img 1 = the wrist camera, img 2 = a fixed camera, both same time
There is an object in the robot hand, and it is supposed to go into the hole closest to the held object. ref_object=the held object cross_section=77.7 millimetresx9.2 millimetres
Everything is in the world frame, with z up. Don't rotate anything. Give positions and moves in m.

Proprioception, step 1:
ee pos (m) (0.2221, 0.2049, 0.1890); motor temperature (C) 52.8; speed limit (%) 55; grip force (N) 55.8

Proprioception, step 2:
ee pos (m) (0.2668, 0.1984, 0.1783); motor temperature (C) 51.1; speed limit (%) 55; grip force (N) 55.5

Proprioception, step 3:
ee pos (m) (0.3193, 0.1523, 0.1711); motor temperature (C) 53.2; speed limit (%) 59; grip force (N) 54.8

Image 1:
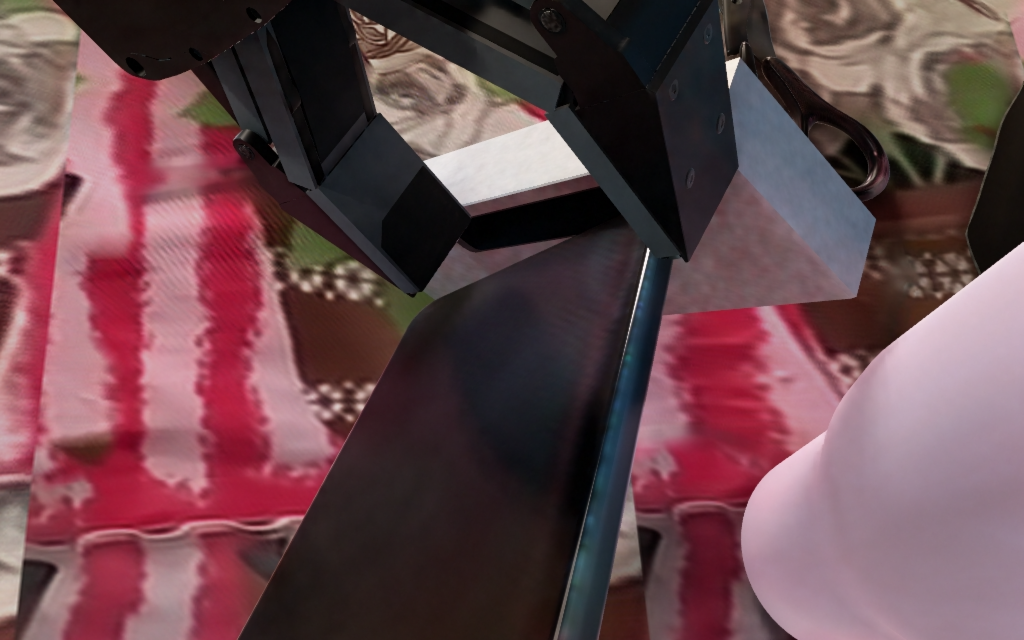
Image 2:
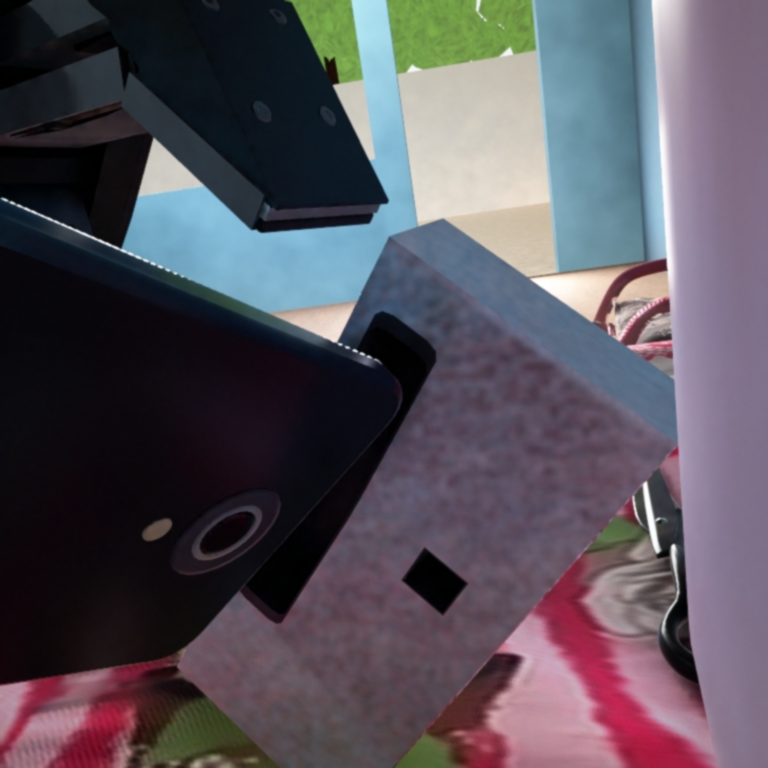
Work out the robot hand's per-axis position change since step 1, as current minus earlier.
(0.0972, -0.0526, -0.0179)
